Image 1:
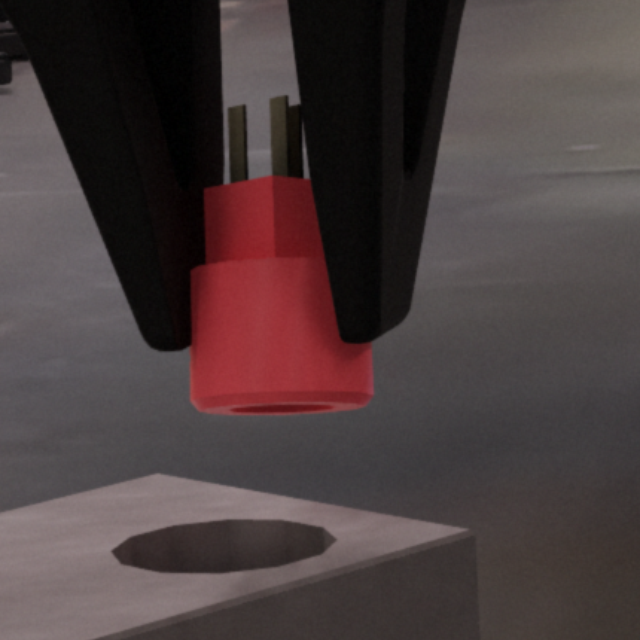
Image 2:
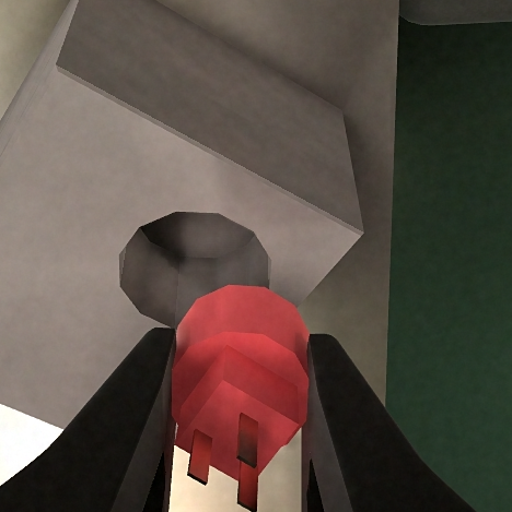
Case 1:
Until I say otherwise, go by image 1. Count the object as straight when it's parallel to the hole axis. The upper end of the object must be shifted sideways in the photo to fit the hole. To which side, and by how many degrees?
Left, 2°
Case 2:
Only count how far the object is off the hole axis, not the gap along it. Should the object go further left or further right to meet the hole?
left
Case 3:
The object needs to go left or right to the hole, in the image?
Left
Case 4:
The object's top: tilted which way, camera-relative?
Away from the camera.
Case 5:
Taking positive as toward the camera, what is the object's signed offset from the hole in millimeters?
+2.2 mm
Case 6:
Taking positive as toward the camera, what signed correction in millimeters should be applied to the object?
-2.2 mm
